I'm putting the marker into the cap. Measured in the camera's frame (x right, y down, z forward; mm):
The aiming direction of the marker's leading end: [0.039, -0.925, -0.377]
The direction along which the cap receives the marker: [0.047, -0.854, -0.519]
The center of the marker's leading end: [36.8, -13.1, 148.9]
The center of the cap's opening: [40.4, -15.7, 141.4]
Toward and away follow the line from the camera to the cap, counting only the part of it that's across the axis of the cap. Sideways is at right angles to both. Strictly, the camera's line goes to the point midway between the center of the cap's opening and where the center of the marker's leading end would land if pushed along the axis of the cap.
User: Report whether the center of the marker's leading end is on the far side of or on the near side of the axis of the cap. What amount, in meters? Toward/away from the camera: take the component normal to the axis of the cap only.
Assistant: 0.0039 m to the far side

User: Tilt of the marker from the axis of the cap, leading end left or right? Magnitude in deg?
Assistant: 3° left

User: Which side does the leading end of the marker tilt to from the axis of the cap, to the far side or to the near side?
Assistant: far side

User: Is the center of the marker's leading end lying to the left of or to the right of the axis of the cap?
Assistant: left
